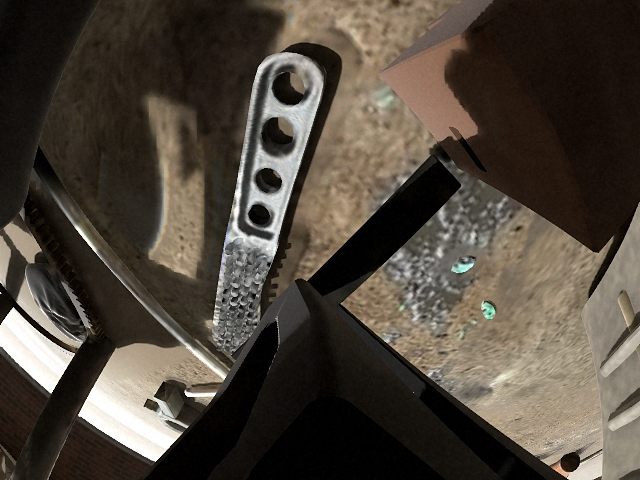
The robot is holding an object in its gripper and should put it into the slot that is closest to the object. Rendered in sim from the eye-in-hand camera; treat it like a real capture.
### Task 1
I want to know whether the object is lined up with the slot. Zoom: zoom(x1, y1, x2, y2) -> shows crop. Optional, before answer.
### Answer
zoom(330, 100, 520, 290)
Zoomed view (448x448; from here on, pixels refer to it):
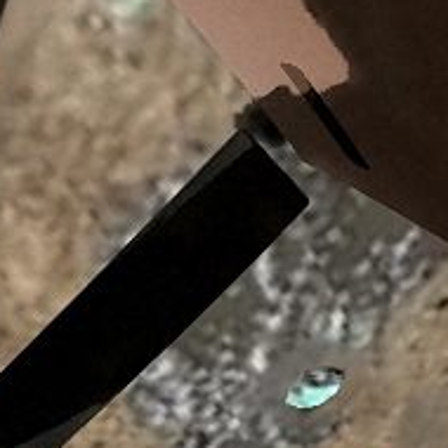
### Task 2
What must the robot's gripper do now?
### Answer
Swing the object's tail end 3° up in the image, pivoting on its leading end. Twist it 13° clockwise, as seen from its tail end. Then guide it straight in.
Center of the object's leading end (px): [277, 164]
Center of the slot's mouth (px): [326, 116]
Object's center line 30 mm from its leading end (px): [78, 365]
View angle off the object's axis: 80°
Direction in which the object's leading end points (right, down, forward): [0.66, -0.69, -0.29]
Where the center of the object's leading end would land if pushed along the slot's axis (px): [327, 117]
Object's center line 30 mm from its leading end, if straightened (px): [67, 352]
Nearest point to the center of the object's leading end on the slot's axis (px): [276, 163]
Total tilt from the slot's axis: 3°
